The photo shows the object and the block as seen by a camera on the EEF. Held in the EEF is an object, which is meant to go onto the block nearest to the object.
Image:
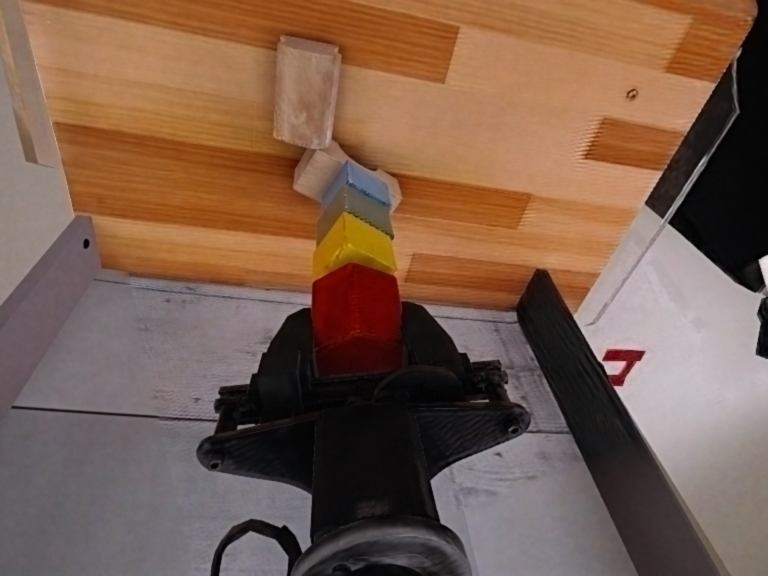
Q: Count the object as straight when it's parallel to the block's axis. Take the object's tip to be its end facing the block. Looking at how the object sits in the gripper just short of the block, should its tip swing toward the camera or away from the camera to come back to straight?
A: Its tip should swing 5° away from the camera.
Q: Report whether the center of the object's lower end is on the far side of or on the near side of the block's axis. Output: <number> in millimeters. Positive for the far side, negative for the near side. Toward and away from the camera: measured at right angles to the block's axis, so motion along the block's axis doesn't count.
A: +5.9
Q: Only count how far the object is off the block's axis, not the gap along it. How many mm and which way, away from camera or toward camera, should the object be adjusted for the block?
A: 5.9 mm toward the camera.
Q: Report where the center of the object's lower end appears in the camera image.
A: (355, 296)
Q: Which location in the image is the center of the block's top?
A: (354, 279)
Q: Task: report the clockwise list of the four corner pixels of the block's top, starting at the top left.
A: (346, 242), (397, 270), (361, 312), (311, 288)
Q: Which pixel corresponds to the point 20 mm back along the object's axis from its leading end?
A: (358, 328)
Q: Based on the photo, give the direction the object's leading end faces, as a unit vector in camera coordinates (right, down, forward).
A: [-0.10, -0.68, 0.72]
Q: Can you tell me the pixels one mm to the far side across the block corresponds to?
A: 1.7
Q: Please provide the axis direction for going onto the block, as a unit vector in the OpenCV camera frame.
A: [-0.10, -0.62, 0.78]
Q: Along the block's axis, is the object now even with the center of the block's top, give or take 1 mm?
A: no
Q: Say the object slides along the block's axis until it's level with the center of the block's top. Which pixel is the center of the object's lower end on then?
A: (355, 289)
